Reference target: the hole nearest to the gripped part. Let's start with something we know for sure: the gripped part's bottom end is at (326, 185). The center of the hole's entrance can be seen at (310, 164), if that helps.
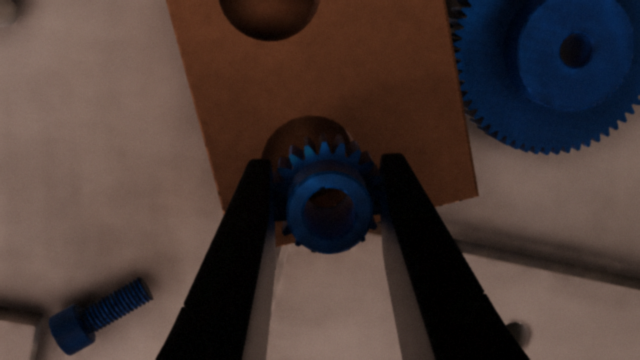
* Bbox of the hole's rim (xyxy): [260, 115, 359, 211]
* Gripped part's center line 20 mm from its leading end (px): (329, 212)
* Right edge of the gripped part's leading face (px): (380, 185)
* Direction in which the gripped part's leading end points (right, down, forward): [-0.02, -0.23, 0.97]
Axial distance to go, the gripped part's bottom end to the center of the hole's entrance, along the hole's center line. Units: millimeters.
Can't tell exactly from nearly end-on: roughly 19 to 38 mm. A side view would help.
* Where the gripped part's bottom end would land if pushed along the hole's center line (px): (309, 154)
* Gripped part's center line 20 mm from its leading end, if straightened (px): (340, 213)
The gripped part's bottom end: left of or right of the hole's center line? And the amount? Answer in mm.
Left, 0.3 mm
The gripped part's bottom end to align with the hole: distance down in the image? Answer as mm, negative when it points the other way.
+2.7
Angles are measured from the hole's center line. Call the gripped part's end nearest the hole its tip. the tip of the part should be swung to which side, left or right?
left
